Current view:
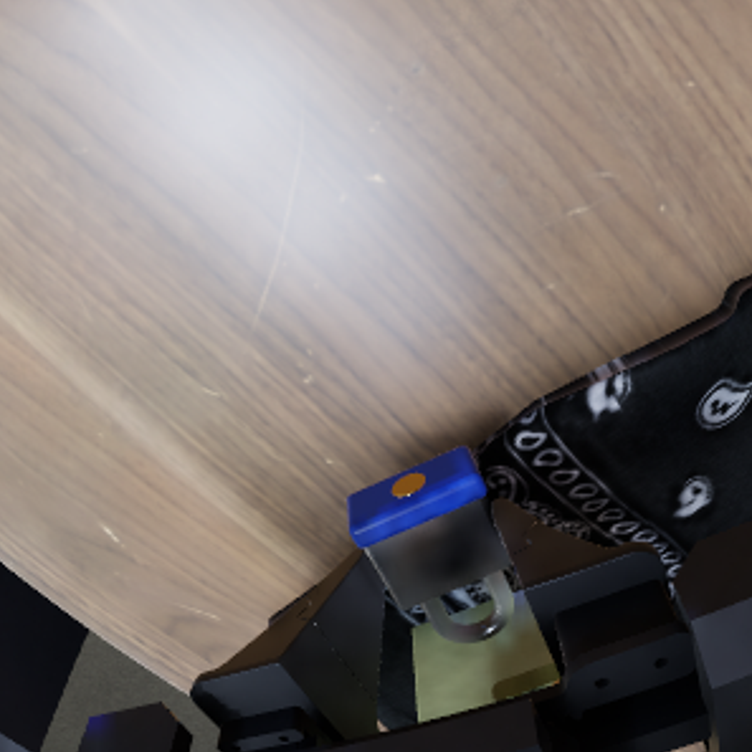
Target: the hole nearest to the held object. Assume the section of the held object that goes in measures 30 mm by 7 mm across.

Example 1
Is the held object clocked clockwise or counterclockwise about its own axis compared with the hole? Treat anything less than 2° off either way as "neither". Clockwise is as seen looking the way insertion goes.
counterclockwise
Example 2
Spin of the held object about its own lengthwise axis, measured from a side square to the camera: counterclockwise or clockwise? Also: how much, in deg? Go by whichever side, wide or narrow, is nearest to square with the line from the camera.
6° clockwise
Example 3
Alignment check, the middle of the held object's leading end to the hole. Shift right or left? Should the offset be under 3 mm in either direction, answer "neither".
right
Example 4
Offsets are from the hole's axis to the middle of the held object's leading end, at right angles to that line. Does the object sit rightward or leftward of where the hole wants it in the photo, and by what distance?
Leftward, 8 mm
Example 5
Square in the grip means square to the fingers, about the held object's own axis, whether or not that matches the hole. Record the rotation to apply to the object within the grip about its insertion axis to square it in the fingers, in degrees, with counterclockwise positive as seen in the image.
-8°
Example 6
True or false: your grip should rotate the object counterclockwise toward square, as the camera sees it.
False
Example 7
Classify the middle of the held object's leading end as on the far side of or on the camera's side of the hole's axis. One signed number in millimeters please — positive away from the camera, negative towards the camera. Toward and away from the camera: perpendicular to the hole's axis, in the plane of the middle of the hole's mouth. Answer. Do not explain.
13
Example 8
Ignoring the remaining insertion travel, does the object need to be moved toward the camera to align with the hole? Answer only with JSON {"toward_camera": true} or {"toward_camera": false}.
{"toward_camera": true}
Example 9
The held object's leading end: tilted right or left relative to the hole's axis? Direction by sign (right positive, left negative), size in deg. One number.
-1
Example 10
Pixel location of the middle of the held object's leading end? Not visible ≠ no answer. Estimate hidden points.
(486, 636)
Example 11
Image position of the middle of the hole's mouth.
(532, 679)
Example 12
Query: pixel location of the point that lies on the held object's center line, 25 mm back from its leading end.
(461, 589)
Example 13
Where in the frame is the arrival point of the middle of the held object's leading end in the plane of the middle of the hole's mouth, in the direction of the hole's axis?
(502, 666)
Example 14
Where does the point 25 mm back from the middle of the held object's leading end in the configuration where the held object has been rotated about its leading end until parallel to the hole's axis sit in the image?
(460, 590)
